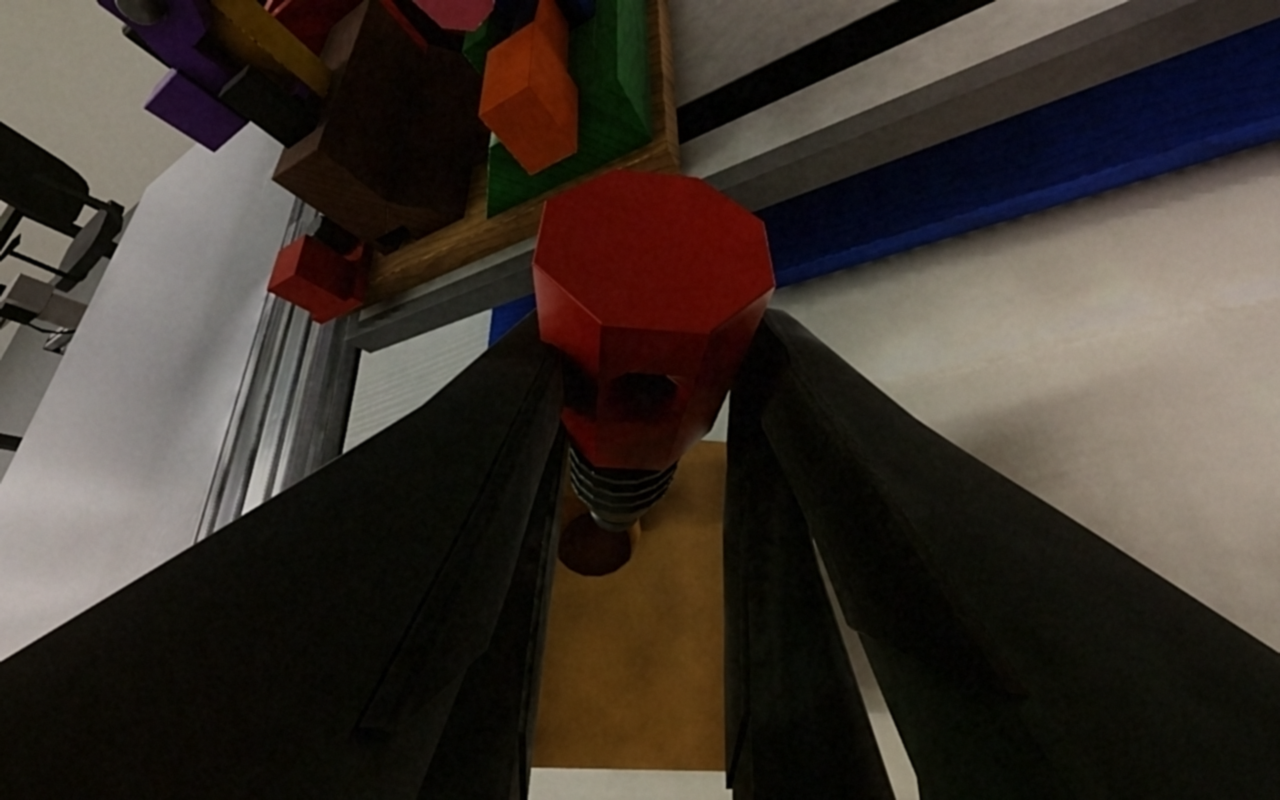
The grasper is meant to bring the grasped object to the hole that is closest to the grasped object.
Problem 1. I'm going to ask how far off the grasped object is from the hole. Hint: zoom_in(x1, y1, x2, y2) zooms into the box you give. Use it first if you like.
zoom_in(520, 300, 910, 690)
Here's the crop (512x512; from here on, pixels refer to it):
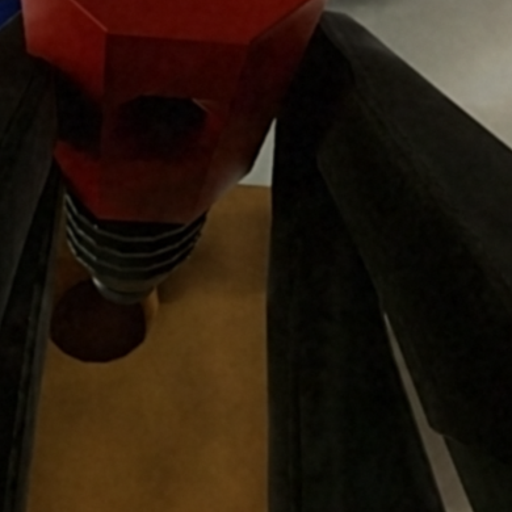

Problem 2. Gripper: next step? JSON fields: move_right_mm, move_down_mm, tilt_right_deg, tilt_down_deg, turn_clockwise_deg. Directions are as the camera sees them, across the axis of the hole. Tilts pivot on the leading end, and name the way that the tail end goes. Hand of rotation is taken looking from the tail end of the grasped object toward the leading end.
{"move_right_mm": -4.6, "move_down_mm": 4.5, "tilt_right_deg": -1, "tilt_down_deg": 8, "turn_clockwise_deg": 0}

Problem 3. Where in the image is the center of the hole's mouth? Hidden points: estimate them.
x=98, y=299

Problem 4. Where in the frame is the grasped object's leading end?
x=125, y=272

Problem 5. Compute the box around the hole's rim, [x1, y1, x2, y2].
[39, 241, 157, 362]

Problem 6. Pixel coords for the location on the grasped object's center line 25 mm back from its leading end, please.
x=134, y=211

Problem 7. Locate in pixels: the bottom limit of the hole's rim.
x=96, y=363

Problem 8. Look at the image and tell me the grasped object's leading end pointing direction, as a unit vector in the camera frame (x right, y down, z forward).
[-0.10, 0.54, 0.83]

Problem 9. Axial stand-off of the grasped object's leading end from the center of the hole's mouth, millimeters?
Hard to tell when looking along the axis: about 0 to 10 mm. A look from the side would help.

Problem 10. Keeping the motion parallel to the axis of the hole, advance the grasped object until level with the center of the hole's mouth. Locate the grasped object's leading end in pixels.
x=124, y=274
